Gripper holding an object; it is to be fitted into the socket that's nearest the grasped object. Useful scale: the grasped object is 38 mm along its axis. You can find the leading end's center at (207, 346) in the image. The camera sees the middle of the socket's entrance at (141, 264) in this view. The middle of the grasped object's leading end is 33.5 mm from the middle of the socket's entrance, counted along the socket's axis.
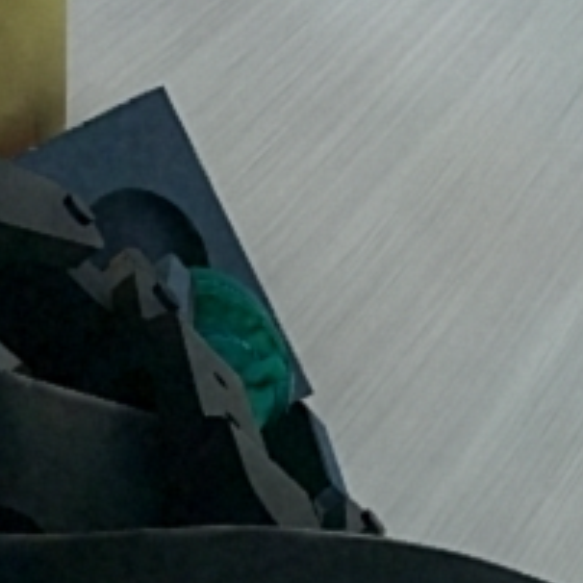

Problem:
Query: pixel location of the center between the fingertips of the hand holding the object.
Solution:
(206, 381)

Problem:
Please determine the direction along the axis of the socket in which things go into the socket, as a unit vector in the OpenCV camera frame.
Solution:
[-0.14, -0.01, 0.99]

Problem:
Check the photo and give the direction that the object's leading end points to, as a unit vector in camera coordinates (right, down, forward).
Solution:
[-0.07, 0.02, 1.00]

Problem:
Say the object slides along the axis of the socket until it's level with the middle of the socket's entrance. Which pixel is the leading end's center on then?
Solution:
(187, 313)

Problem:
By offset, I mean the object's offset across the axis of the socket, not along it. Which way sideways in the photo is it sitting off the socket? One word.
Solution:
right

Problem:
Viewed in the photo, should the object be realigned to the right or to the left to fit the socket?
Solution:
Left

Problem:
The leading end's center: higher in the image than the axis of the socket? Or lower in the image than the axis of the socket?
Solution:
Lower

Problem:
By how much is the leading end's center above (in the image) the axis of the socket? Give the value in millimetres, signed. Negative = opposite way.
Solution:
-13
